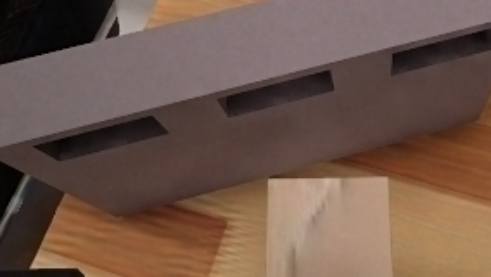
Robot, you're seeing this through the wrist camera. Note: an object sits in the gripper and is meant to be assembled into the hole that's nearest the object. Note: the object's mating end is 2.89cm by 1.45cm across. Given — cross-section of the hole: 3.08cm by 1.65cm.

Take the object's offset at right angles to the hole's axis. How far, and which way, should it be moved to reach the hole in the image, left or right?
7.9 mm left
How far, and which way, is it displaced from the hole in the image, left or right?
7.9 mm right
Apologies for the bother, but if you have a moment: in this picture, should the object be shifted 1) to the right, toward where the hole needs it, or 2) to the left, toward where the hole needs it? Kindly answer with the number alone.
2
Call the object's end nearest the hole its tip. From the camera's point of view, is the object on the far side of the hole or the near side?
The near side
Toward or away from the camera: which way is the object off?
Toward the camera
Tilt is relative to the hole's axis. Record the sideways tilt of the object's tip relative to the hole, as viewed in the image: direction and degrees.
Right, 13°
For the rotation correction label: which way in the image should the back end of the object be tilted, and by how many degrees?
Right, 13°
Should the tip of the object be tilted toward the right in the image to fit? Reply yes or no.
no
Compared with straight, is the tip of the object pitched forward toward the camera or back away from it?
The tip is pitched forward toward the camera.
